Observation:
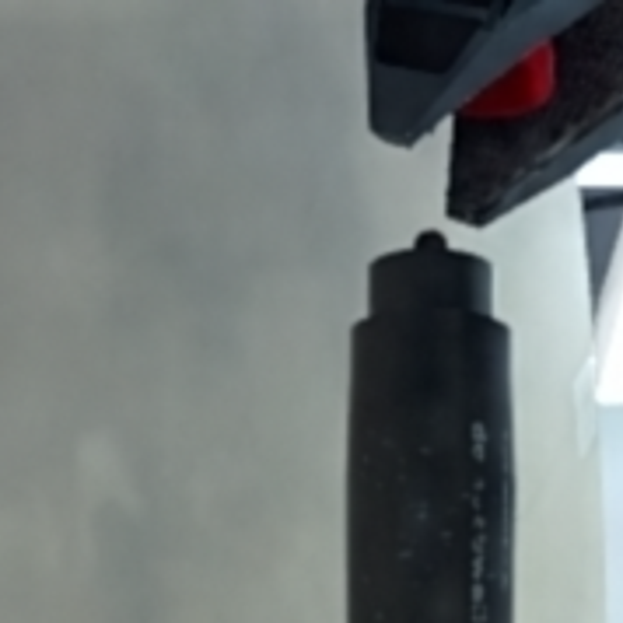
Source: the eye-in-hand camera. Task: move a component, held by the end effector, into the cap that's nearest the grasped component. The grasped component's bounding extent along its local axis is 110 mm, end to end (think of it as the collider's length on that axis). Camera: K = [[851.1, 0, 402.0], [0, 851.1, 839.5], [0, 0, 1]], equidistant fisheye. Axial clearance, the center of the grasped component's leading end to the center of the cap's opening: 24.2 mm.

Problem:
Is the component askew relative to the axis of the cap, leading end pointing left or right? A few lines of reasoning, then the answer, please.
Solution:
Leading end at (430, 229)
30 mm back along its center line: (431, 479)
If it were straight, that would be at (406, 478)
The difference has a component of 24.8 px right
At about 9.25 px/mm, that's 24.8 / 9.25 = 2.7 mm
Its rear end leans asin(2.7 / 30) = 5° that way, so its leading end points left
=> left
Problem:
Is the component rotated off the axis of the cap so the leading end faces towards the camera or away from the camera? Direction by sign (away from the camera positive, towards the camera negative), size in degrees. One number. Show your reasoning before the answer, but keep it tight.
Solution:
If it were straight, the component would be seen about 66° from end-on
It's seen about 66° from end-on
Its rear end leans 66 - 66 = 0°
=> 0
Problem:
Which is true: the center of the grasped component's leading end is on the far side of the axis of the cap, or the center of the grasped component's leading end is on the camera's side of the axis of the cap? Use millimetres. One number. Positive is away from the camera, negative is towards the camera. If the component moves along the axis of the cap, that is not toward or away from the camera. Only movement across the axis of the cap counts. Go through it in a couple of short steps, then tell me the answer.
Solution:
Leading end at (430, 229), cap at (476, 81)
Gap along the axis ≈ 24.2 mm
Pushed straight in, it lands at (448, 65)
Its miss has a component of 13.4 px towards the camera
Scale that way ≈ 4.13 px/mm
Offset = 13.4 / 4.13 = 3.2 mm
=> -3.2
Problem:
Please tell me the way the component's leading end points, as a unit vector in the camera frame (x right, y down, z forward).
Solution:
[0.00, -0.96, -0.29]
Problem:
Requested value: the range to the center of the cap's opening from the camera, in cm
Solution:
11.7 cm
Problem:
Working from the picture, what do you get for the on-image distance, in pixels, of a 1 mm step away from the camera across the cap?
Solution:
4.0
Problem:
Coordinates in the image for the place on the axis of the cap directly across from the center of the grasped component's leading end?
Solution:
(460, 243)
